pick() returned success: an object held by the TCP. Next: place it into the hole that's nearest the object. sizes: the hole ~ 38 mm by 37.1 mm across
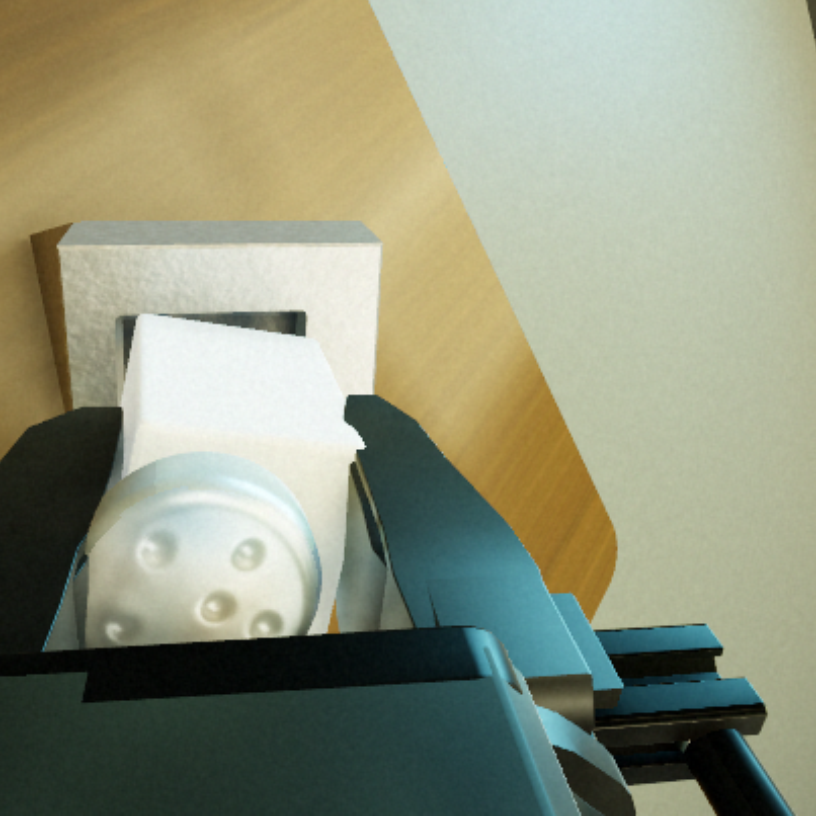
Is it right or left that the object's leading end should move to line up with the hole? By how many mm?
0 mm
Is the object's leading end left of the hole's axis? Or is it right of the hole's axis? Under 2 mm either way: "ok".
ok
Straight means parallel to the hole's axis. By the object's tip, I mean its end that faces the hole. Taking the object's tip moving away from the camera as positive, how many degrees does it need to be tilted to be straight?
-9°
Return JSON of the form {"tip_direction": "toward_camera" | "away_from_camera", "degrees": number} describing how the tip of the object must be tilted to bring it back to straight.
{"tip_direction": "toward_camera", "degrees": 9}
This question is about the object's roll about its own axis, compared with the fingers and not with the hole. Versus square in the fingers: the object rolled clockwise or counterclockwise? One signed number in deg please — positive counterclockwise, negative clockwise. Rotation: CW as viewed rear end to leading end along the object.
-9
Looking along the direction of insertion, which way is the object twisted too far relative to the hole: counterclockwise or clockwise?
clockwise
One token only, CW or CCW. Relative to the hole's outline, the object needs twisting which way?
CCW
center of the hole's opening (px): (212, 398)
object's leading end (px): (213, 411)
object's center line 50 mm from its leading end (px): (225, 533)
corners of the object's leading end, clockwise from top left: (133, 310), (318, 338), (286, 503), (106, 486)
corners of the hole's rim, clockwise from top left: (109, 315), (306, 310), (302, 472), (121, 485)
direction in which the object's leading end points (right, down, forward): [-0.20, -0.15, 0.97]
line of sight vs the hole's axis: 26°
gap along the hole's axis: 6 mm
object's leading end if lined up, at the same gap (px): (213, 412)
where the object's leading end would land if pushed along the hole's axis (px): (212, 398)
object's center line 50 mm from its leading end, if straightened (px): (222, 590)
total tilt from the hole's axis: 9°
